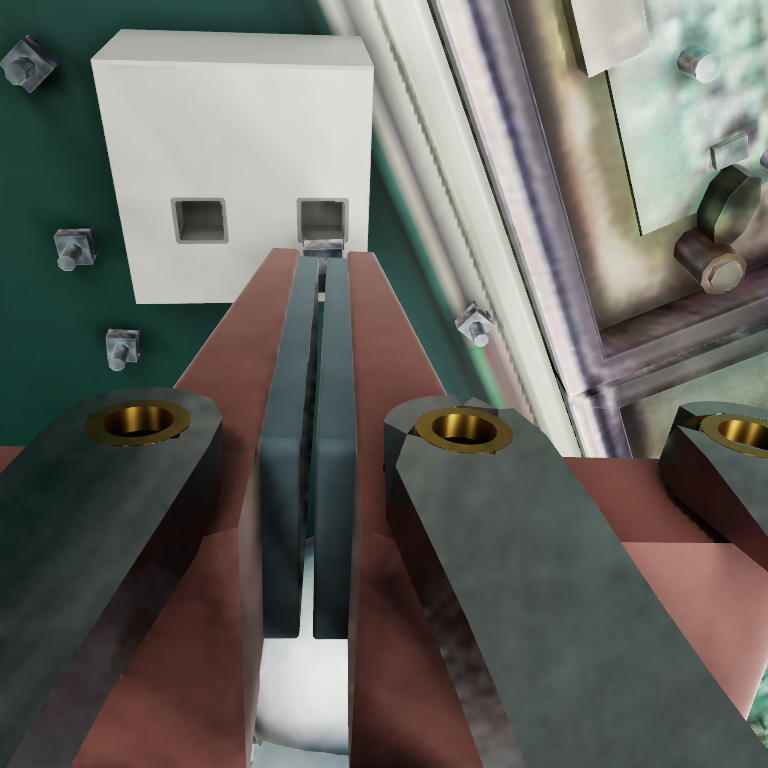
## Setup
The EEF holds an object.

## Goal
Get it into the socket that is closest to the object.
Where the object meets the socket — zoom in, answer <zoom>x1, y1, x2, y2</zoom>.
<zoom>250, 200, 400, 350</zoom>
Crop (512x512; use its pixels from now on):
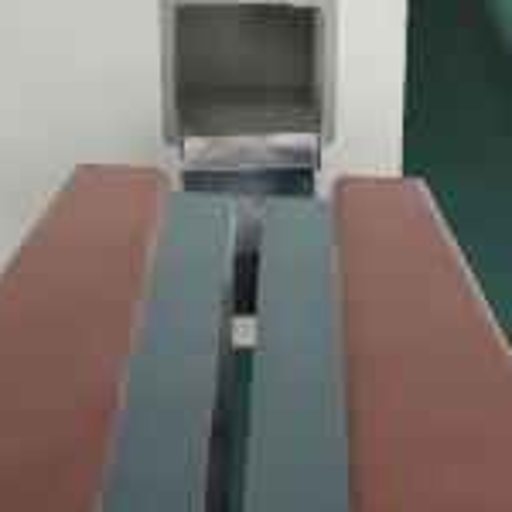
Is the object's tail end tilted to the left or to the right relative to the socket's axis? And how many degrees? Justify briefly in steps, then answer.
Leading end at [257, 180]
10 mm back along its center line: [246, 279]
If it were straight, that would be at [267, 280]
The difference has a component of 20.5 px to the left
At about 22.65 px/mm, that's 20.5 / 22.65 = 0.9 mm
Its tail end leans asin(0.9 / 10) = 5° that way, so its leading end points to the right
Answer: left, 5 degrees
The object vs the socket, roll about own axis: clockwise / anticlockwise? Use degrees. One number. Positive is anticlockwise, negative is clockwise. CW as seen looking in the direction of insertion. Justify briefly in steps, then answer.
Across its leading end, its midline runs from [189, 182] to [325, 178]
Matched to the socket, that would run from [188, 178] to [325, 182]
So it's rolled about 4° anticlockwise
Answer: +4
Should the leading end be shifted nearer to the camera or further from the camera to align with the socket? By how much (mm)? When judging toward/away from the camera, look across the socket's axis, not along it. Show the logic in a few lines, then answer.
Leading end at [257, 180], socket at [249, 71]
Gap along the axis ≈ 7.6 mm
Pushed straight in, it lands at [250, 113]
Its miss has a component of 41.9 px further from the camera
Scale that way ≈ 18.82 px/mm
Offset = 41.9 / 18.82 = 2.2 mm
Answer: nearer, 2.2 mm
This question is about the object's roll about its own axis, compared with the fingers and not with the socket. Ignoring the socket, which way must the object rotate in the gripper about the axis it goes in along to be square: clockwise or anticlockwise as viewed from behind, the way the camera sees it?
clockwise
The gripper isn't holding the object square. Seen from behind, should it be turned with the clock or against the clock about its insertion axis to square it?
It should be turned with the clock.
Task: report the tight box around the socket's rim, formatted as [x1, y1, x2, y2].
[172, 4, 324, 136]
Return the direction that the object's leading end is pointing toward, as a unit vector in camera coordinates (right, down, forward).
[-0.02, -0.59, 0.81]
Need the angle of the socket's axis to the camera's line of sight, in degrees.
23 degrees
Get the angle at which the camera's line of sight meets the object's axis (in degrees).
26 degrees
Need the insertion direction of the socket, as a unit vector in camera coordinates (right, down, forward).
[-0.11, -0.59, 0.80]
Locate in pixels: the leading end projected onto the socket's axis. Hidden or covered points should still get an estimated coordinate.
[255, 136]
